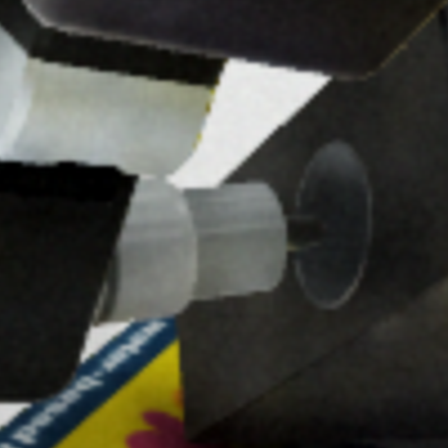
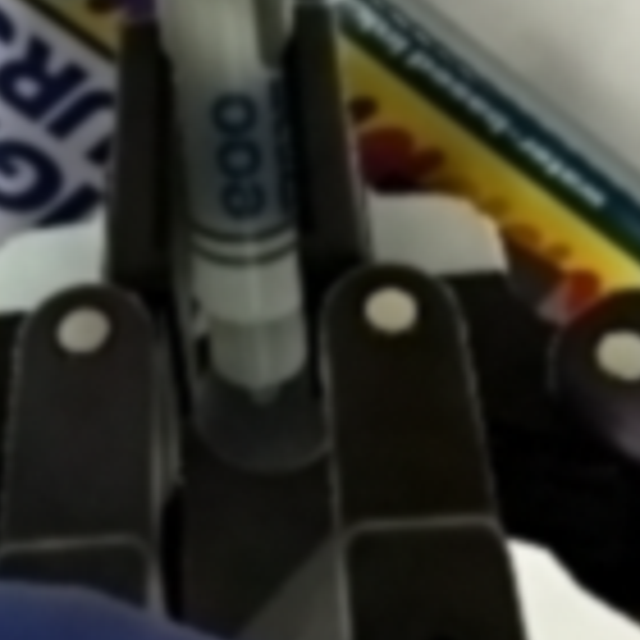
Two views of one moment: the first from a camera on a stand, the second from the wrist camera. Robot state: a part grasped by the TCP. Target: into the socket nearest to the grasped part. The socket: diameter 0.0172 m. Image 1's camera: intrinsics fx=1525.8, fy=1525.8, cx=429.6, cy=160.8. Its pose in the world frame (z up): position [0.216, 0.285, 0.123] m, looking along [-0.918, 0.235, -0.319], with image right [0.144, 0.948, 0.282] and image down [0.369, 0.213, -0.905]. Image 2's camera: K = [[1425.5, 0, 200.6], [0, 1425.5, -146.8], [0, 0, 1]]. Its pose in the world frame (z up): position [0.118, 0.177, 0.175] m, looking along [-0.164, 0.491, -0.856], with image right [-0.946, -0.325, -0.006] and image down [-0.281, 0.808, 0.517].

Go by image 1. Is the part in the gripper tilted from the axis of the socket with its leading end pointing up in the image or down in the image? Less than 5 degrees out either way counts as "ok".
up

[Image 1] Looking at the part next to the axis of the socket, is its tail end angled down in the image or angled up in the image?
down

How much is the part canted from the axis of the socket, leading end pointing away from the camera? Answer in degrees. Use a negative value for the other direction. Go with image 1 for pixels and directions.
2

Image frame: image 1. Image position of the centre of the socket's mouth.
[330, 225]

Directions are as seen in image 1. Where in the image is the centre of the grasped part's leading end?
[325, 229]

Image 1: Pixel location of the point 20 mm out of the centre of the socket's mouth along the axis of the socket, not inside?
[159, 213]

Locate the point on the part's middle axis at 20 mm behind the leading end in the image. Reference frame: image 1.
[155, 248]

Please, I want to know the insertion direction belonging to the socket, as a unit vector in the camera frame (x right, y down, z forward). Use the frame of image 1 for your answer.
[0.85, 0.08, 0.52]

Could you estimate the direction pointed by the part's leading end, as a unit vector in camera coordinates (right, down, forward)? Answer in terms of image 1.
[0.83, -0.07, 0.55]

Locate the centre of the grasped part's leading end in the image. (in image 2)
[264, 399]

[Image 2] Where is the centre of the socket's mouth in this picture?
[267, 406]

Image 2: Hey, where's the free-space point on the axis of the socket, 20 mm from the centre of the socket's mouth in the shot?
[271, 293]

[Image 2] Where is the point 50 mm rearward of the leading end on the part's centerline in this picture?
[228, 55]

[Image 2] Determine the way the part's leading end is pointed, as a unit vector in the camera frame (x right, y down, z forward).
[0.10, 0.91, 0.40]

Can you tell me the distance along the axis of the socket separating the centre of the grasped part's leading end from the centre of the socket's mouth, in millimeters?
0.7 mm

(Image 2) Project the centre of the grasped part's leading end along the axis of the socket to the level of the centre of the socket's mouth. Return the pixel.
[264, 403]

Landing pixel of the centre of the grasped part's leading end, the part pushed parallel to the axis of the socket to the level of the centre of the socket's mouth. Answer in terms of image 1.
[330, 229]

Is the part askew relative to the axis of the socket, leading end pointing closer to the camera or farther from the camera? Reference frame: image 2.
closer

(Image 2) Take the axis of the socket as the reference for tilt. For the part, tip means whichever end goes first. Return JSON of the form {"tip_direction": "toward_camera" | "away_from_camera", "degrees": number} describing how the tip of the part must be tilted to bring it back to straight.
{"tip_direction": "away_from_camera", "degrees": 7}

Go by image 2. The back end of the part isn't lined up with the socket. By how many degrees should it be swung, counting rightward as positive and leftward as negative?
+6°

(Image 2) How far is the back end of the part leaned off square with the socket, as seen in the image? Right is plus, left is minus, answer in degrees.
-6°
